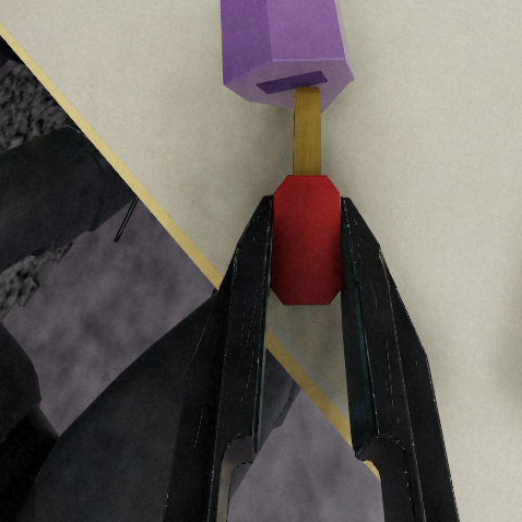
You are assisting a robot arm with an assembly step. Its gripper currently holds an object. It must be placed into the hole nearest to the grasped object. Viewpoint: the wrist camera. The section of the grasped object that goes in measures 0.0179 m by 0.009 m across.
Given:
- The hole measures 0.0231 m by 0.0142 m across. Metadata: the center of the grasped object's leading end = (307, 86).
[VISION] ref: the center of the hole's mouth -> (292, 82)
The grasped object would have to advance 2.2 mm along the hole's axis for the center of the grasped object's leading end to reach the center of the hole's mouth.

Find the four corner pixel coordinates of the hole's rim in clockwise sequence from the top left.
(254, 84), (320, 70), (328, 81), (267, 94)

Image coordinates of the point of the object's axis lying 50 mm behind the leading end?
(306, 257)

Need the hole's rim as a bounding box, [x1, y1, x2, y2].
[254, 70, 328, 94]

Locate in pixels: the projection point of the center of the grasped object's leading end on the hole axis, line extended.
(293, 89)

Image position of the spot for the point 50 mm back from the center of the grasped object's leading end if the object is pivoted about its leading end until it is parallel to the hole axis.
(331, 255)

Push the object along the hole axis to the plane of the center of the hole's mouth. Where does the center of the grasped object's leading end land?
(306, 80)

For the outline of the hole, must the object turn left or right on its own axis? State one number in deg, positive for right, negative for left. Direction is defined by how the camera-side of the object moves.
-16

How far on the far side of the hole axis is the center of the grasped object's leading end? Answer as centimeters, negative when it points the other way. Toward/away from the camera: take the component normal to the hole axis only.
-0.01
